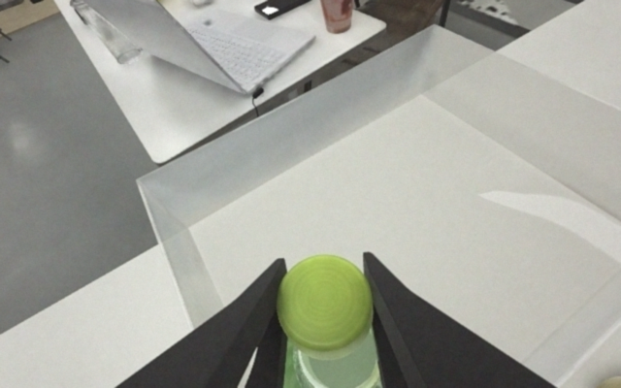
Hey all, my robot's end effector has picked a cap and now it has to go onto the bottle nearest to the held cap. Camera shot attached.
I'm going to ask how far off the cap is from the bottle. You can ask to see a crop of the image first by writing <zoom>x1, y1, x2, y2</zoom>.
<zoom>220, 138, 470, 388</zoom>
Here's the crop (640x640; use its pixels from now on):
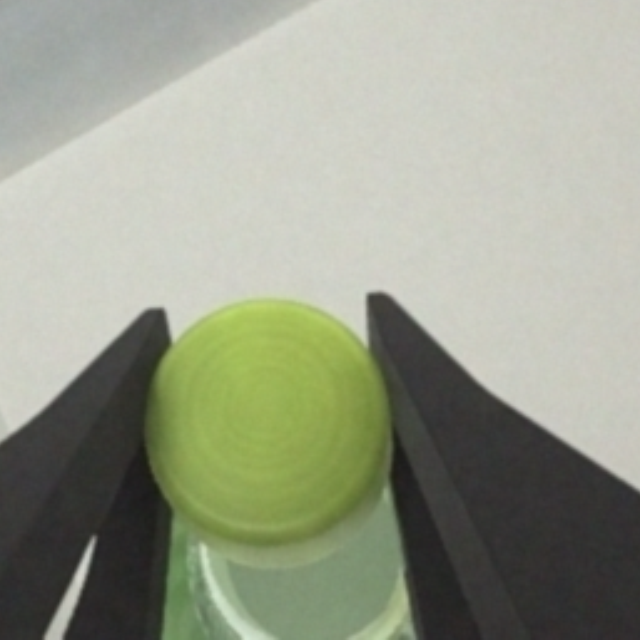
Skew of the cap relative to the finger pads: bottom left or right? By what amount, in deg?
Right, 1°
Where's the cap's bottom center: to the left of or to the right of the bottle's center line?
Left
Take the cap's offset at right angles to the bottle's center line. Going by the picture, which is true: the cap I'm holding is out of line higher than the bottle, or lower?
higher
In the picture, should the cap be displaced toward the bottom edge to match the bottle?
Yes
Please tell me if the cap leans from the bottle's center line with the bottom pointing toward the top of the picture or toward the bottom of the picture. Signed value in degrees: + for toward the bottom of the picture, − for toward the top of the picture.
5
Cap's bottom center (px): x=272, y=438
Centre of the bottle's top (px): x=304, y=524
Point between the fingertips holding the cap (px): x=268, y=333
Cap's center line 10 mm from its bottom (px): x=265, y=410
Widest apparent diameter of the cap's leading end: 239 px
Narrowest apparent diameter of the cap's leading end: 232 px
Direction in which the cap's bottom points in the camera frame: [0.13, 0.63, 0.76]
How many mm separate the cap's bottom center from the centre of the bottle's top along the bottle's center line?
Hard to tell when looking along the axis: about 0 to 10 mm. A side view would help.
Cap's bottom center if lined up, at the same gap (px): x=303, y=520
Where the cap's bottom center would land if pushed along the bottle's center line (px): x=274, y=444
